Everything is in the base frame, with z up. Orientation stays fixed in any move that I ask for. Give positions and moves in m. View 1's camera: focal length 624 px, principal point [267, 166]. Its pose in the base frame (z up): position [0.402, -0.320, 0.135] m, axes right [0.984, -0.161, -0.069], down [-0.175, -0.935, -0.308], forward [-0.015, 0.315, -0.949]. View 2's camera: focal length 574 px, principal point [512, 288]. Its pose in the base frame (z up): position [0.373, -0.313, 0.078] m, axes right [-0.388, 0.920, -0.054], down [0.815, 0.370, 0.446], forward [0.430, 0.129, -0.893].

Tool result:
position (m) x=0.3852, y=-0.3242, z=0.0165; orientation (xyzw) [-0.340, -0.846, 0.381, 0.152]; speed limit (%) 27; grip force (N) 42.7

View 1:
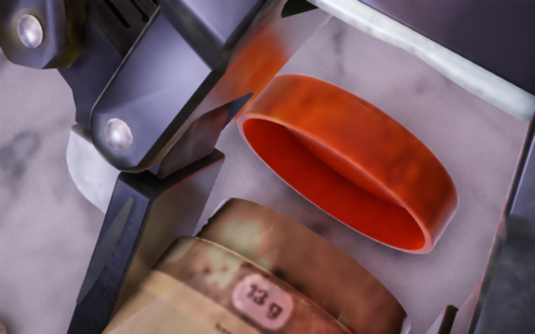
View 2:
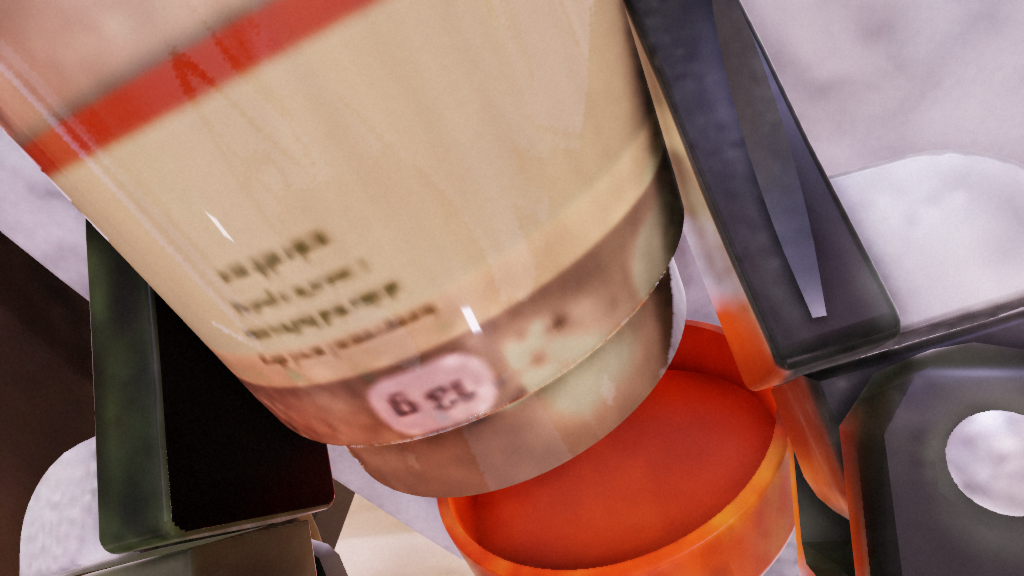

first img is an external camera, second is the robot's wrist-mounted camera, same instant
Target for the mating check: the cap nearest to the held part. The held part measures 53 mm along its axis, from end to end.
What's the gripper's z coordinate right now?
0.0165
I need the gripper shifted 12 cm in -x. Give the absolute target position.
x=0.2652, y=-0.3242, z=0.0165
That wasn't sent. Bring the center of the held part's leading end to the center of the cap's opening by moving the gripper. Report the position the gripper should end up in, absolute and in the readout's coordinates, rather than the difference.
x=0.3916, y=-0.3096, z=0.0153
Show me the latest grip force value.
42.7 N
